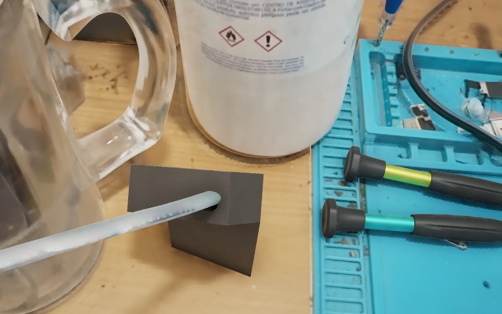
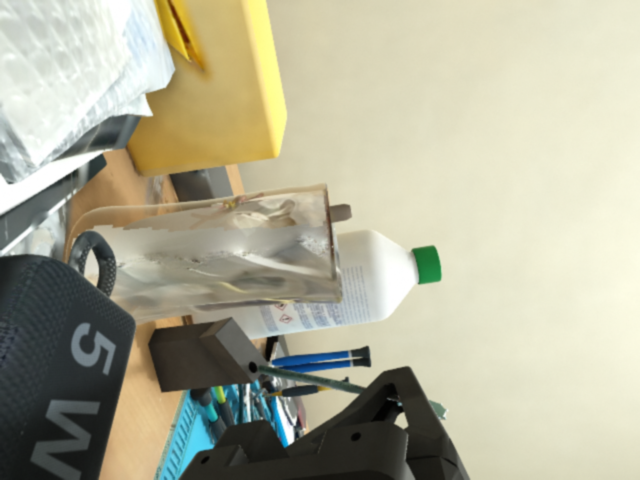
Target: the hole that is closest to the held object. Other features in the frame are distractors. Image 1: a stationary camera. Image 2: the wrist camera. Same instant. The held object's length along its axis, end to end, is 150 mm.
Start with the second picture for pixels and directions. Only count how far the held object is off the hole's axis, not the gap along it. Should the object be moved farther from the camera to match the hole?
No

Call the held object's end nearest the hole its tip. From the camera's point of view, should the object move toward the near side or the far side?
Toward the near side.

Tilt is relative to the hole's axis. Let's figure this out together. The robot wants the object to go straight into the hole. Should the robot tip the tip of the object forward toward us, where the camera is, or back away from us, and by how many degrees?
Forward toward us, 3 degrees.

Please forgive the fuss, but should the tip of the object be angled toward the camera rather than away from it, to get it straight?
Yes

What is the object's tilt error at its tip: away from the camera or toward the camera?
The tip is off by 3° away from the camera.

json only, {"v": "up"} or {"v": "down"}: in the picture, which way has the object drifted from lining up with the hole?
{"v": "down"}

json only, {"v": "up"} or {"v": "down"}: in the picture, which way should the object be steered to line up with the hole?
{"v": "up"}

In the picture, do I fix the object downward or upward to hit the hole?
Fix it upward in the picture.

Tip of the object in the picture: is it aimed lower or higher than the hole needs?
higher

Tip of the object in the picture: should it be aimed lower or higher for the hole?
lower
